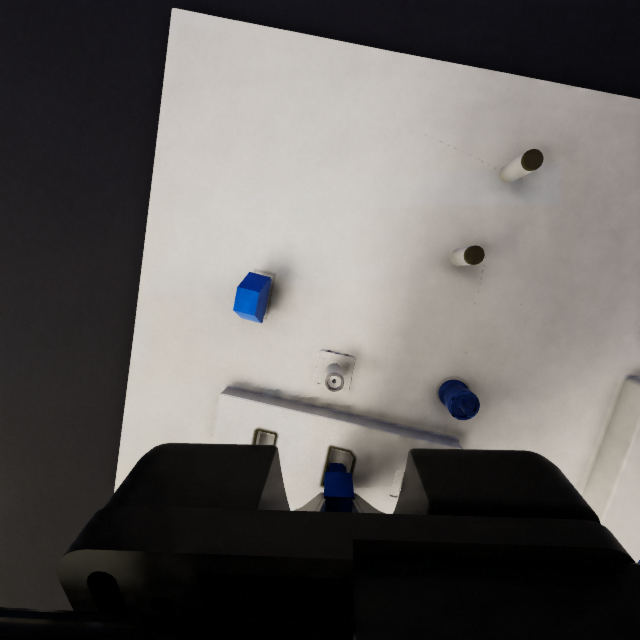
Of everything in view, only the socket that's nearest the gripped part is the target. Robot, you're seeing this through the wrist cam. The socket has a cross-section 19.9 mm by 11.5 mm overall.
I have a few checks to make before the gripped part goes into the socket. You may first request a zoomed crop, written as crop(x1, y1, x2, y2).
crop(290, 420, 410, 540)
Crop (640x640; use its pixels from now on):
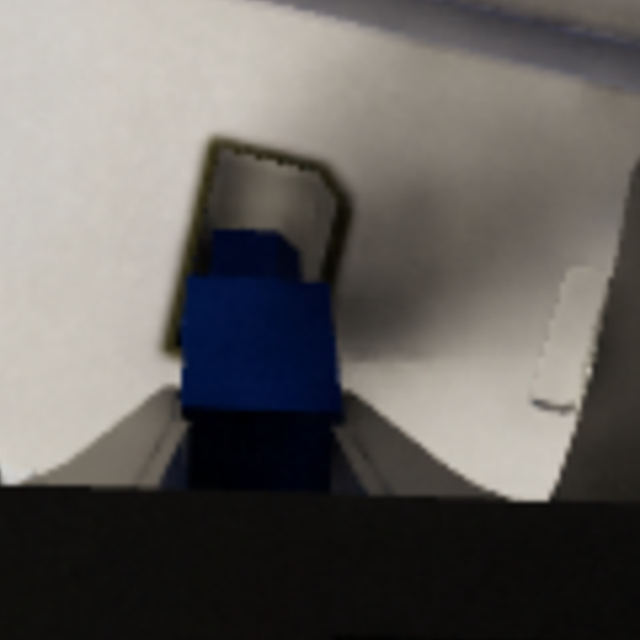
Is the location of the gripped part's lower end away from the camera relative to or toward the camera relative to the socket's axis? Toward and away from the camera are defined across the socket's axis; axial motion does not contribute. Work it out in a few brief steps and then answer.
Leading end at (255, 314), socket at (259, 264)
Gap along the axis ≈ 0.3 mm
Pushed straight in, it lands at (255, 312)
Its miss has a component of 48.2 px away from the camera
Scale that way ≈ 10.23 px/mm
Offset = 48.2 / 10.23 = 4.7 mm
Answer: away
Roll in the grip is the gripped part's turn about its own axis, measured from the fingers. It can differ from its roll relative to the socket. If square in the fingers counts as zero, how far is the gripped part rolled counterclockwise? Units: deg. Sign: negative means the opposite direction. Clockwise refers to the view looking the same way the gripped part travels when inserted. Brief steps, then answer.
Across its leading end, its midline runs from (210, 313) to (300, 315)
Square in the fingers, that would run from (210, 313) to (300, 315)
So it's rolled about 0°
Answer: 0
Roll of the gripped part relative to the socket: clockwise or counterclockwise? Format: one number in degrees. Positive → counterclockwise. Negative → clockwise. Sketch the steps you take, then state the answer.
Across its leading end, its midline runs from (210, 313) to (300, 315)
Matched to the socket, that would run from (211, 305) to (299, 323)
So it's rolled about 11° counterclockwise
Answer: 11
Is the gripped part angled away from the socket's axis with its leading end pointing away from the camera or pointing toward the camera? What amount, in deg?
0°
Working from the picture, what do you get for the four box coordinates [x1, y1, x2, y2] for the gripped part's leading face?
[210, 228, 300, 398]
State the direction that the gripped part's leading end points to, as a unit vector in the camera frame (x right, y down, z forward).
[0.04, -0.16, 0.99]
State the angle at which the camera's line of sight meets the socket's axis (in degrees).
33°
